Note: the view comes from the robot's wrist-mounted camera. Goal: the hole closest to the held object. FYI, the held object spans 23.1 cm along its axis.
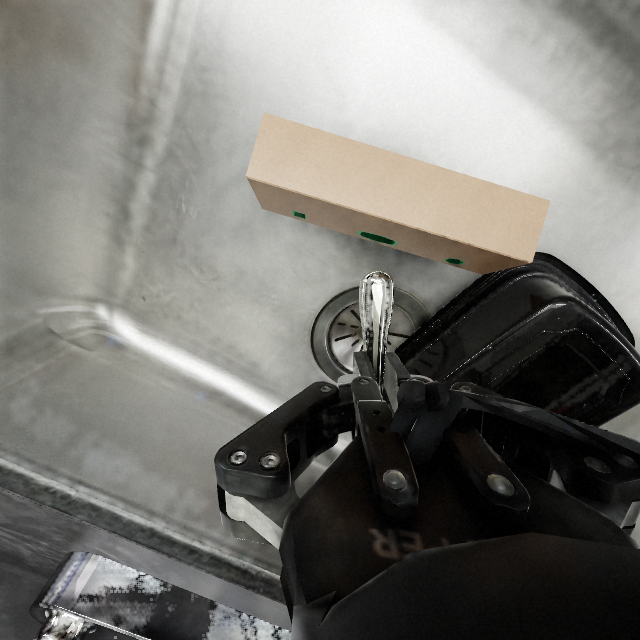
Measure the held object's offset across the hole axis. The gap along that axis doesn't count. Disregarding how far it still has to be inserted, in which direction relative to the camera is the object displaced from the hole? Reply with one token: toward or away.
toward
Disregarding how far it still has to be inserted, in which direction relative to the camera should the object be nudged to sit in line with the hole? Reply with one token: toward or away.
away
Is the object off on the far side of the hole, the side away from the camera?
No
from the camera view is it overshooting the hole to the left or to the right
to the right
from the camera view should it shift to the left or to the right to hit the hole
to the left
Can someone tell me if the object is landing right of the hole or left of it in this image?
It's landing right of it.
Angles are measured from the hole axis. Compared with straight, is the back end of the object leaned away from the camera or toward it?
Away from the camera
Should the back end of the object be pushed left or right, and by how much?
Left, 15°
